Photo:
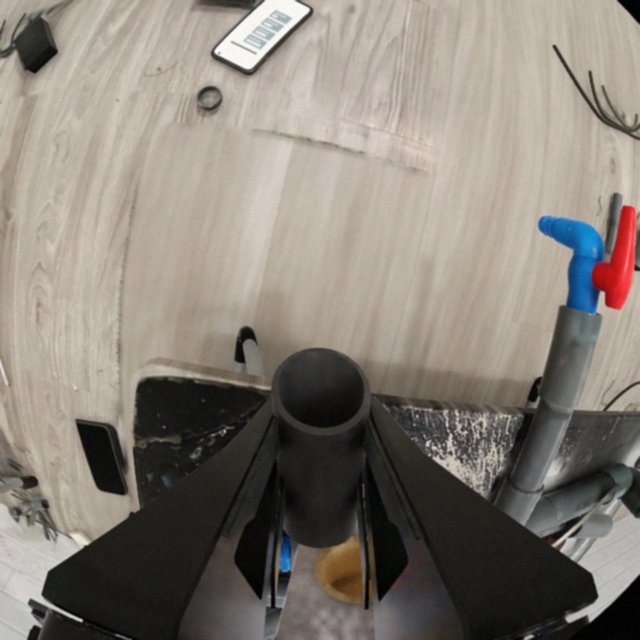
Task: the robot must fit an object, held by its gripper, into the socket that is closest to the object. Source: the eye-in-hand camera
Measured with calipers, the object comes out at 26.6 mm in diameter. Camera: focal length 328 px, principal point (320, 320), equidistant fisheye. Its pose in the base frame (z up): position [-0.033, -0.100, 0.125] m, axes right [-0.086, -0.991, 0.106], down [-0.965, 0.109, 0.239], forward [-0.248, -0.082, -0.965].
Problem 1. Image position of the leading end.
(319, 519)

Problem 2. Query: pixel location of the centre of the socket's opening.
(358, 567)

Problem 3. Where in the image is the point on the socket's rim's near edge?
(357, 596)

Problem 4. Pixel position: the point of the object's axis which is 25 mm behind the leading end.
(320, 467)

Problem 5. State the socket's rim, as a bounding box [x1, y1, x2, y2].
[322, 541, 393, 596]

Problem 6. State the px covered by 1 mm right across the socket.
2.4

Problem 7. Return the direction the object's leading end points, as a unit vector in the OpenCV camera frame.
[-0.01, 0.97, 0.24]

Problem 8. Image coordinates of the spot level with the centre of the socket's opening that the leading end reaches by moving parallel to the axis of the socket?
(320, 567)

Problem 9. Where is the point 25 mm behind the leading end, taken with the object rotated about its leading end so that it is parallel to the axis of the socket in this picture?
(319, 467)

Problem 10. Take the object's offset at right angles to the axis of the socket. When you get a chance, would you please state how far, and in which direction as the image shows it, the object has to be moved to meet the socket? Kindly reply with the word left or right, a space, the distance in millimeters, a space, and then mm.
right 15 mm

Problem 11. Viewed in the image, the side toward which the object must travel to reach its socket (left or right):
Right

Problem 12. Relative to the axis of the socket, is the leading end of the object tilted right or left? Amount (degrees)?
1° left

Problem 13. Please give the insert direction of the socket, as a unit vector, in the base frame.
[-1.00, 0.08, 0.00]

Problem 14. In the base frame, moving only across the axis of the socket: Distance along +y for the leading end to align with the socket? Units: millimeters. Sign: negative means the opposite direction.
-15

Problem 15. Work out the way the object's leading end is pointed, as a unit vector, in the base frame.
[-1.00, 0.09, 0.00]

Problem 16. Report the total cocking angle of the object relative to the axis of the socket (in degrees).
1

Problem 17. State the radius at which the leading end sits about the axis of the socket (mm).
15
